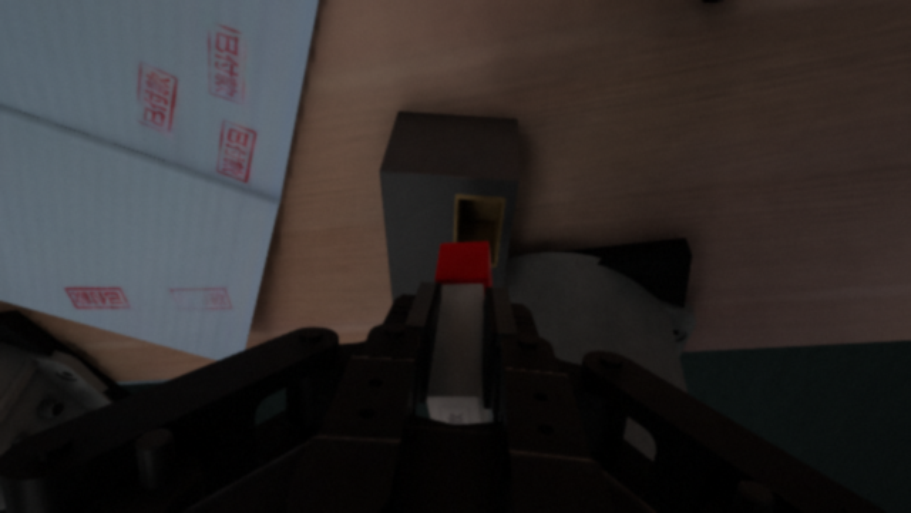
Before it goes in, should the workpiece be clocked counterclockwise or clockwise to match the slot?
clockwise

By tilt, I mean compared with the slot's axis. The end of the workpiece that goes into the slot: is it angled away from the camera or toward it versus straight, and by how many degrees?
Away from the camera, 6.5°

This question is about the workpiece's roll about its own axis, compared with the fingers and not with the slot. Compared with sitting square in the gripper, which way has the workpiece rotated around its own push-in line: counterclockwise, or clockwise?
It has rotated counterclockwise, by 9.0 degrees.

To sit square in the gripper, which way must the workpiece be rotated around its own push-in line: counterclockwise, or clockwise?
It must be rotated clockwise, by 9.0 degrees.

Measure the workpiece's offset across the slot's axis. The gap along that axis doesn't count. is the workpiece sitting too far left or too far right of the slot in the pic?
too far left

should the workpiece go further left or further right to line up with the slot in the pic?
further right

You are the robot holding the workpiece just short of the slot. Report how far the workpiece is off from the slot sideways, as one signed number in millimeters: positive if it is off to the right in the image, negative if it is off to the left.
-2.2 mm

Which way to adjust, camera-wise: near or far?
Far.

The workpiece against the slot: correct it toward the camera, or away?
away
